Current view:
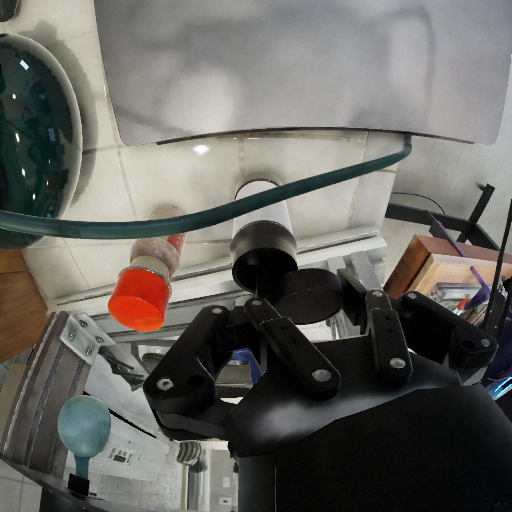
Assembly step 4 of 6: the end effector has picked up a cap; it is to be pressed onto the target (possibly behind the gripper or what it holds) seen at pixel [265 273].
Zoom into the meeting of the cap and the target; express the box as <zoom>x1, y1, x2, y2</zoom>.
<zoom>210, 160, 420, 370</zoom>
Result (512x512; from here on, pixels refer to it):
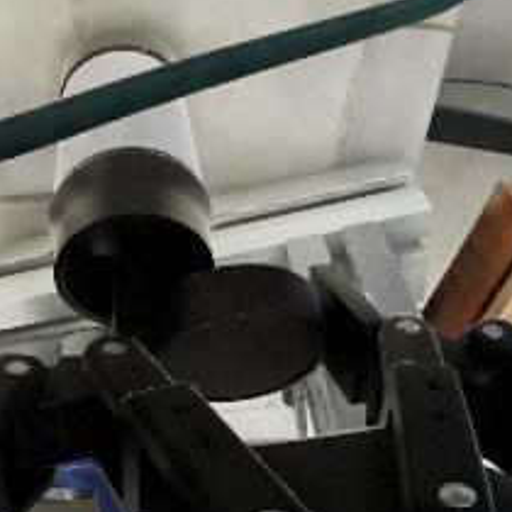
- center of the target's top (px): (134, 276)
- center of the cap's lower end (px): (231, 316)
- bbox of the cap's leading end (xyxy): [144, 262, 317, 360]
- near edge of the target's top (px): (120, 214)
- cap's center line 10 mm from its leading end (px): (236, 350)
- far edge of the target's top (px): (145, 327)
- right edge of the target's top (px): (215, 264)
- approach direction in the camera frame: [-0.03, -0.66, 0.75]
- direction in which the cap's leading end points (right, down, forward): [-0.02, -0.76, 0.65]
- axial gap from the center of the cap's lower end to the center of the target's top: 6.3 mm
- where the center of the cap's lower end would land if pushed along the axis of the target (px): (228, 298)
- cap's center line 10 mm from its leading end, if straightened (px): (238, 347)
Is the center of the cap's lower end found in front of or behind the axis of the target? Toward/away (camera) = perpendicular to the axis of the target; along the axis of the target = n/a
behind
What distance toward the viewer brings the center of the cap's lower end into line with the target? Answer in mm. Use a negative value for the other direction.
13.5
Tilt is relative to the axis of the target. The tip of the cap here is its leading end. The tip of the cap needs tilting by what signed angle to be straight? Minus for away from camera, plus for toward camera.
-8°
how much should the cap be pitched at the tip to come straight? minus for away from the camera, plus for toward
-8°
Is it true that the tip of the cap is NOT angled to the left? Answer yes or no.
yes
